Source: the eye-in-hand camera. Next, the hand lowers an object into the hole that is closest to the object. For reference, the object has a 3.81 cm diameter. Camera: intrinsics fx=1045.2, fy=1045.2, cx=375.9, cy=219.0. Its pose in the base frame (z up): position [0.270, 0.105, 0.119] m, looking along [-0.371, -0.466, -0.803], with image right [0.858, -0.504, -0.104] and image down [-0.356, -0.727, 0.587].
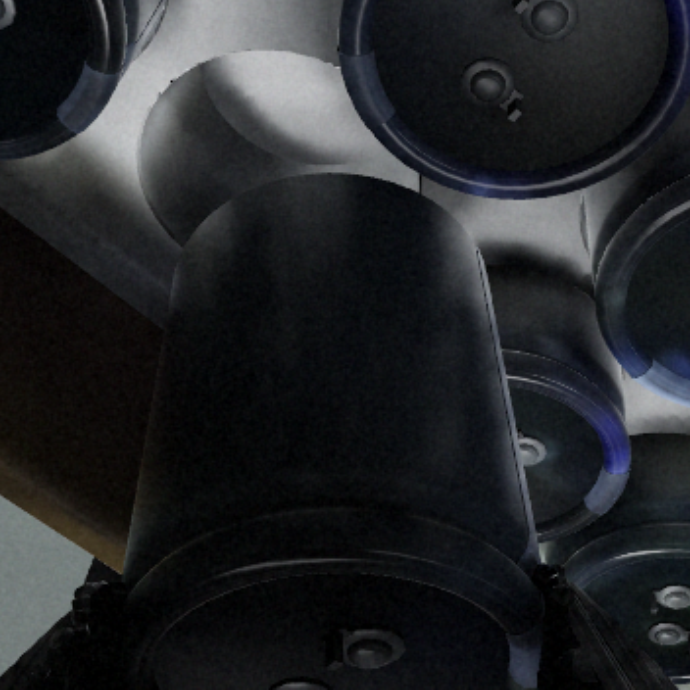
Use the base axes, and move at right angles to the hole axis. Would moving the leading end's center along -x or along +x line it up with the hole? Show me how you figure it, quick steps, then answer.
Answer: Move right ≈ -10.6 mm, along [0.71, -0.70, 0.00]
Move farther from the camera ≈ 0.8 mm, along [-0.70, -0.71, 0.00]
x: -10.6 × 0.71 + 0.8 × -0.7 = -8.1 mm
Final answer: -x
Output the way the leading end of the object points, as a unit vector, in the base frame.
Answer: [-0.11, 0.09, -0.99]
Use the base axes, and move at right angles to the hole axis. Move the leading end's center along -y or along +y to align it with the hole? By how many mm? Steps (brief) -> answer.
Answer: Move right ≈ -10.6 mm, along [0.71, -0.70, 0.00]
Move farther from the camera ≈ 0.8 mm, along [-0.70, -0.71, 0.00]
y: -10.6 × -0.7 + 0.8 × -0.71 = 6.9 mm
Final answer: +y, 6.9 mm
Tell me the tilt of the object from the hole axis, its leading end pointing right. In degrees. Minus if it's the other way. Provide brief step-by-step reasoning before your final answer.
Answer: Leading end at (331, 294)
30 mm back along its center line: (333, 493)
If it were straight, that would be at (289, 487)
The difference has a component of 43.6 px right
At about 9.97 px/mm, that's 43.6 / 9.97 = 4.4 mm
Its tail end leans asin(4.4 / 30) = 8° that way, so its leading end points left
Final answer: -8
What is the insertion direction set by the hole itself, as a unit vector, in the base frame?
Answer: [0.00, 0.00, -1.00]
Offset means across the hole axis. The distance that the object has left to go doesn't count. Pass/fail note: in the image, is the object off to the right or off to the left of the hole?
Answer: Off to the right
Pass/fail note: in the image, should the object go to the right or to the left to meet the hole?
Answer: To the left
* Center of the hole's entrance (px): (278, 179)
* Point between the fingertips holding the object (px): (335, 631)
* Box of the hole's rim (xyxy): [139, 53, 418, 288]
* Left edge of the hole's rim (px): (138, 142)
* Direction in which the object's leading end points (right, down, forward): [-0.04, -0.61, 0.79]
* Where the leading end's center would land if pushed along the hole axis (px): (352, 195)
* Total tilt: 8°
